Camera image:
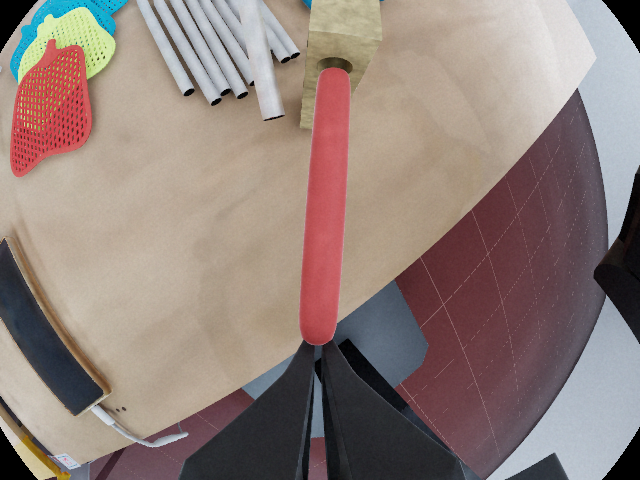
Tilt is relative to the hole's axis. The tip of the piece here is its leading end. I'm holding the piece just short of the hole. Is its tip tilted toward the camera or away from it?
Away from the camera.

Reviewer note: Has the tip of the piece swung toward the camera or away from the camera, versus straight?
The tip has swung 4° away from the camera.

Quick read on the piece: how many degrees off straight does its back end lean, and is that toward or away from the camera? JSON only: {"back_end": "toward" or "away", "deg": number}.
{"back_end": "toward", "deg": 4}

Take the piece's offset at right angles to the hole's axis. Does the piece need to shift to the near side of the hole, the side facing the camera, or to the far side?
far

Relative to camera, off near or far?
Near
